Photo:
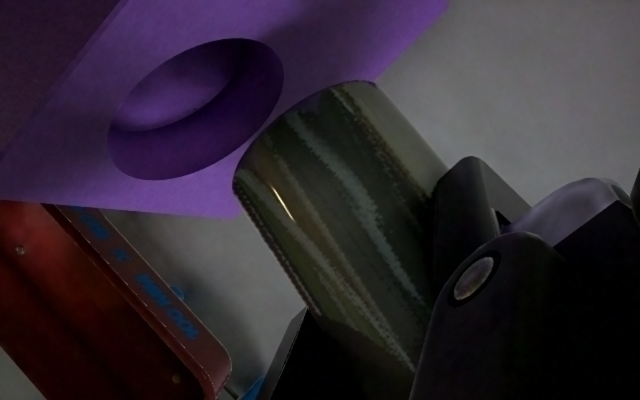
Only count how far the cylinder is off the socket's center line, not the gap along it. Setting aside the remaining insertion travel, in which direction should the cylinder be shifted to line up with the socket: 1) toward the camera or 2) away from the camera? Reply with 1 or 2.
1
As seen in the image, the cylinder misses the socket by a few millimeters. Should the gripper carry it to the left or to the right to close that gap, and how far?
To the left, 12.6 mm
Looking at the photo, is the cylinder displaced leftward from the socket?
No
